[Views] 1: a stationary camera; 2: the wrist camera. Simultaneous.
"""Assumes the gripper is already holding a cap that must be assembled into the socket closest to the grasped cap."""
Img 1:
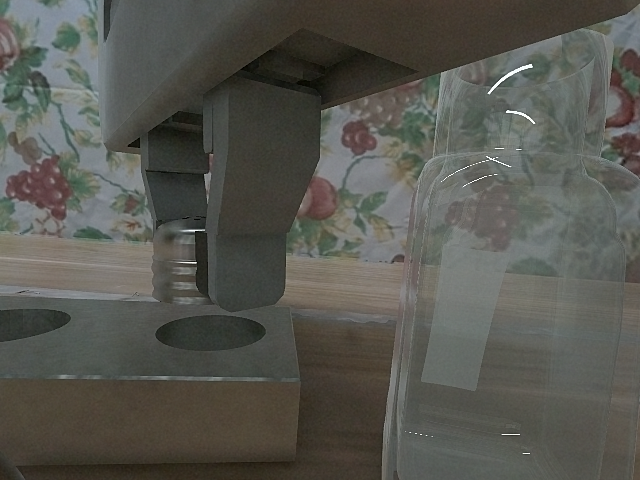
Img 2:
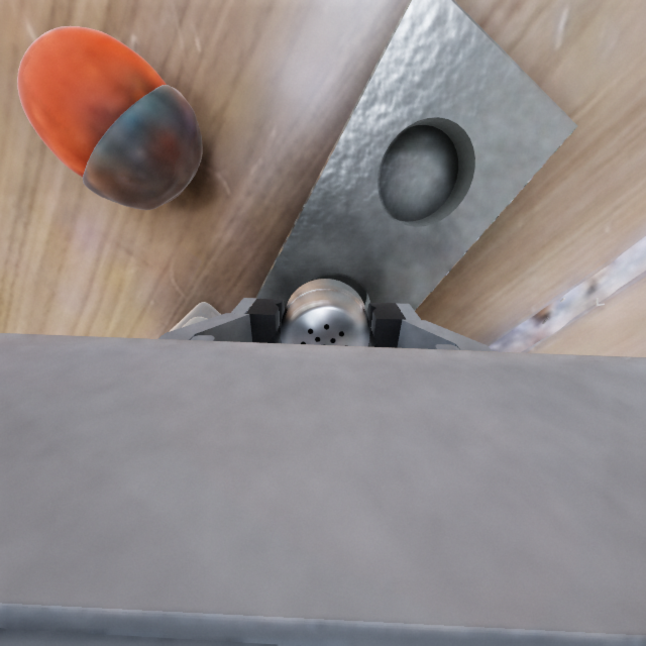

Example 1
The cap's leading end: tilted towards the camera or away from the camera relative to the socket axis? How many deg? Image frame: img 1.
Away, 1 degree
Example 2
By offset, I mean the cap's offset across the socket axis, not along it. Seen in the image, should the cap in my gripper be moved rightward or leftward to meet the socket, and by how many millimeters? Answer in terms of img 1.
Rightward, 1.1 mm
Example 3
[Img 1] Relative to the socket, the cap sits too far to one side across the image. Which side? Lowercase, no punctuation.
left
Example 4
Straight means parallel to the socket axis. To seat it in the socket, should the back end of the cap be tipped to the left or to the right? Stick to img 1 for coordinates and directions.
right
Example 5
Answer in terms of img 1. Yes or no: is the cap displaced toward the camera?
Yes
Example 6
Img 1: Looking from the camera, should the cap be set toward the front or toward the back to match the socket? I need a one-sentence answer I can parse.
It should be set toward the back.
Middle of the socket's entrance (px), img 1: (212, 330)
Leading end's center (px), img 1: (211, 289)
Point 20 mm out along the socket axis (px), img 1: (216, 268)
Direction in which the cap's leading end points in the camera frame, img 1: [-0.02, 0.99, 0.10]
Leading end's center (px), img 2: (325, 318)
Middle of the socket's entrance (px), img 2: (333, 308)
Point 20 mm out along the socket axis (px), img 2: (333, 331)
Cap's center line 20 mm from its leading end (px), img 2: (324, 343)
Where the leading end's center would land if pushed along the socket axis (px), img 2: (326, 303)
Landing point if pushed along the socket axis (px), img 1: (208, 334)
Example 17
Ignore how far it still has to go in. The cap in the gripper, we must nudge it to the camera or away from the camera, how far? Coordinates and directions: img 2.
Away from the camera, 2.5 mm.
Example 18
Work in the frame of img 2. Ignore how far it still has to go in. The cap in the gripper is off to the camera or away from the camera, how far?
To the camera, 2.5 mm.
